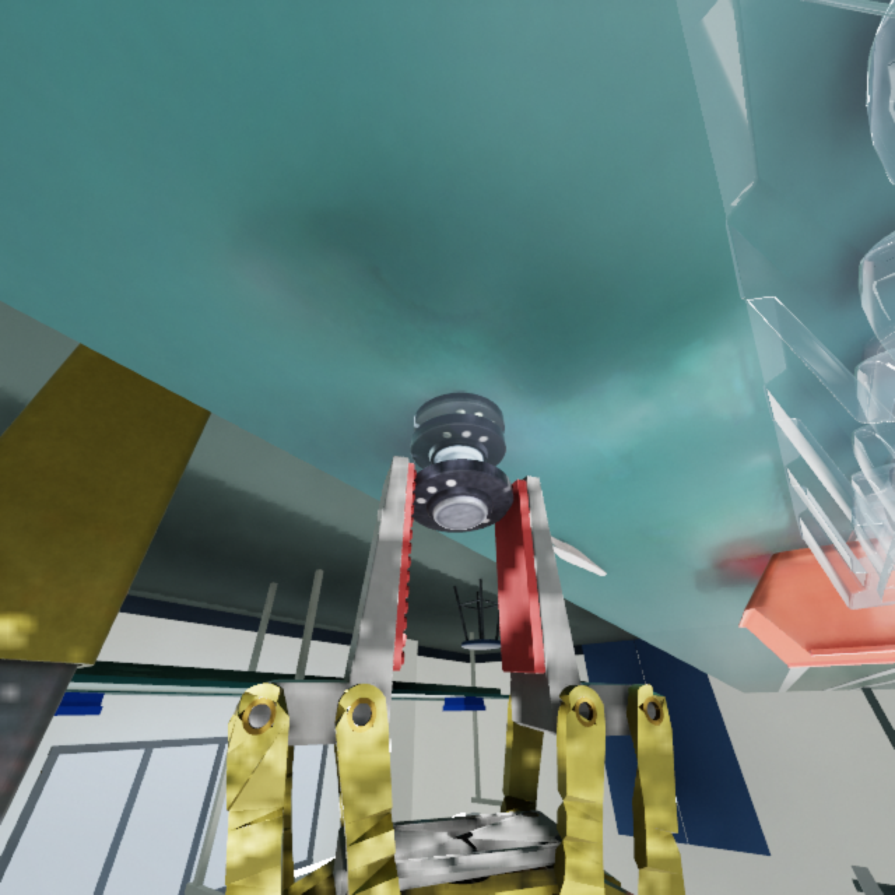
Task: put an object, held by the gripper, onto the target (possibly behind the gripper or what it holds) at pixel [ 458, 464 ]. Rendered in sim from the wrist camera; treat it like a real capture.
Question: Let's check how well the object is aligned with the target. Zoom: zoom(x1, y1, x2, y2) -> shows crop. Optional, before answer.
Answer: zoom(360, 380, 550, 570)
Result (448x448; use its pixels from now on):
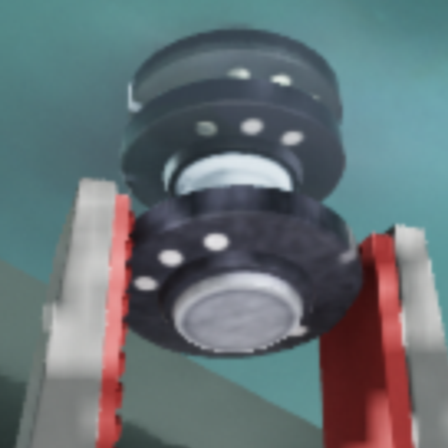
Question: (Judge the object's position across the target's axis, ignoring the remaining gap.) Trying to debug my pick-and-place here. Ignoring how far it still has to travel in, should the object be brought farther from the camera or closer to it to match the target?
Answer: Farther
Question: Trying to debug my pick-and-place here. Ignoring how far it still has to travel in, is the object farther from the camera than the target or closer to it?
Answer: Closer
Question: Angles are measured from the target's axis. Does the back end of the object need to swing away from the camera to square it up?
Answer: Yes
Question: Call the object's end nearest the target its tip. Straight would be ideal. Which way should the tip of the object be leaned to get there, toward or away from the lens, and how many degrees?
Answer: Toward the lens, 8°
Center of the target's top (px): (233, 197)
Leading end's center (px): (234, 264)
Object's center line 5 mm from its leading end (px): (236, 292)
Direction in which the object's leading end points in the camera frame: [-0.03, -0.73, 0.68]
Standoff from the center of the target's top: 13.6 mm
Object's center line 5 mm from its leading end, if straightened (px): (235, 295)
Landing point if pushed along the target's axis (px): (232, 187)
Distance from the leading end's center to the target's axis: 2.9 mm
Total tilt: 8°
